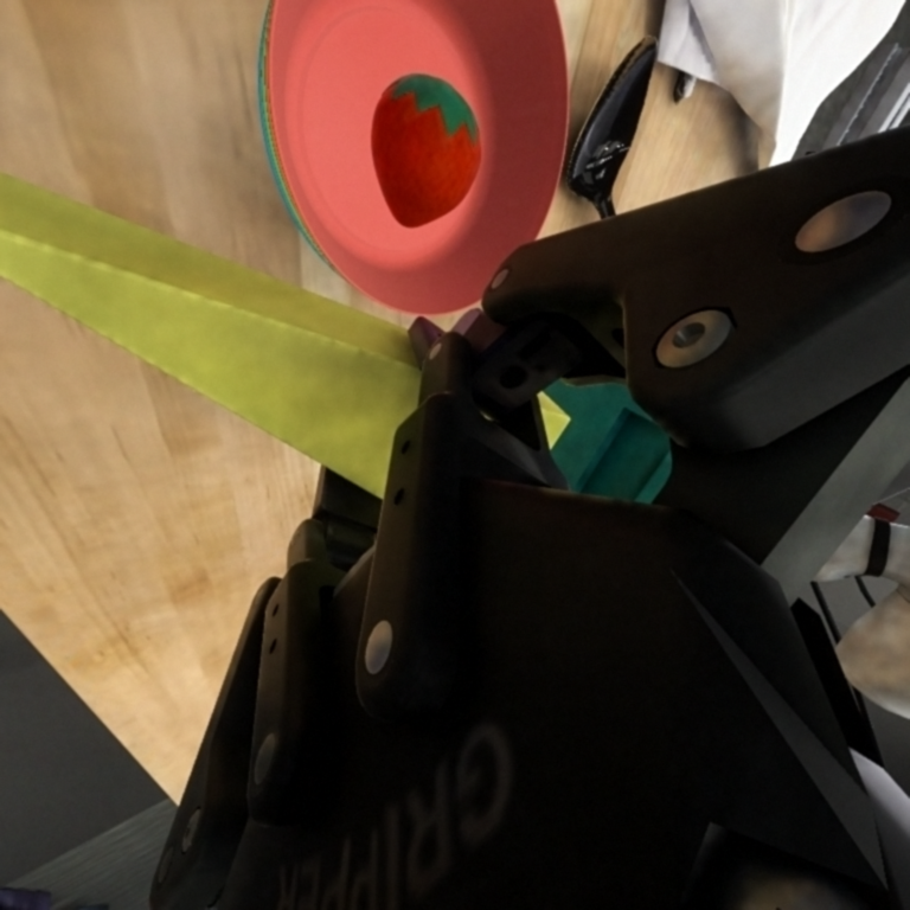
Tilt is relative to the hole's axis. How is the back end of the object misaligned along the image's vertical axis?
Tilted up
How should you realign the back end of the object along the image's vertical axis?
Tilt it down
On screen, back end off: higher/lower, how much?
Higher, 4°
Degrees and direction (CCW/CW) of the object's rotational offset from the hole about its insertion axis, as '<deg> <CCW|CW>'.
7 CW
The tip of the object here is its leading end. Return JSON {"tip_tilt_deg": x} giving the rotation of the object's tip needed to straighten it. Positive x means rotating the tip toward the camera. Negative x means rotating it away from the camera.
{"tip_tilt_deg": -10}
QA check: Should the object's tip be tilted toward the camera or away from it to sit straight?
The tip should be tilted 10° away from the camera.
